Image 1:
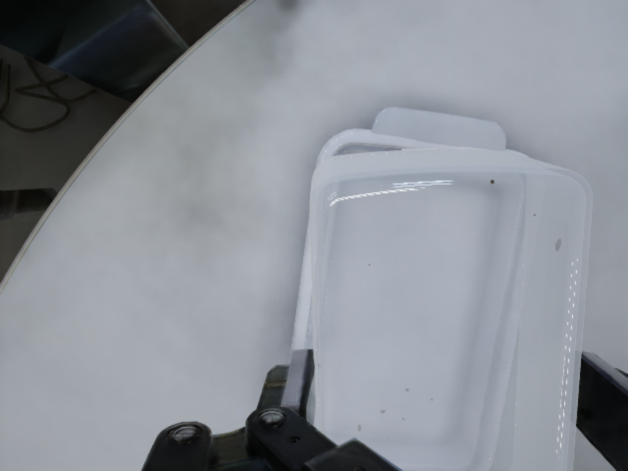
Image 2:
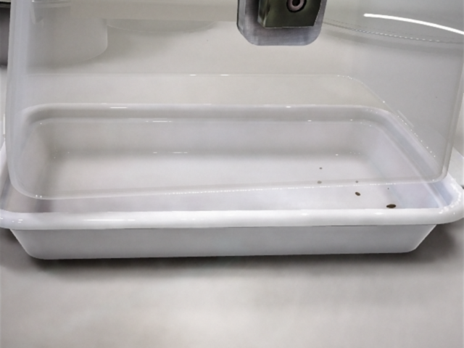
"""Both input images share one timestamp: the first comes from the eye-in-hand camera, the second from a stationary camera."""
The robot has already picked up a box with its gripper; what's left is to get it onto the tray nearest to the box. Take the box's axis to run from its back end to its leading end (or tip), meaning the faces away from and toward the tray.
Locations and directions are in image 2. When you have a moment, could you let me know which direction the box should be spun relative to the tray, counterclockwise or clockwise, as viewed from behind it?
Clockwise
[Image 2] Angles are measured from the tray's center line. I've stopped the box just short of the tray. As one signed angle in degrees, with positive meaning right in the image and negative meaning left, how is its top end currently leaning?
4°
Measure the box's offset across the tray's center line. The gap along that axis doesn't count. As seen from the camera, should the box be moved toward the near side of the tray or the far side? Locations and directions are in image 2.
near
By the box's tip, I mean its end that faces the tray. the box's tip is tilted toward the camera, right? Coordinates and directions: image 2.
no
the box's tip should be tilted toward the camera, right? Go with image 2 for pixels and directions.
yes
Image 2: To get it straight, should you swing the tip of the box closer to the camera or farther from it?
closer
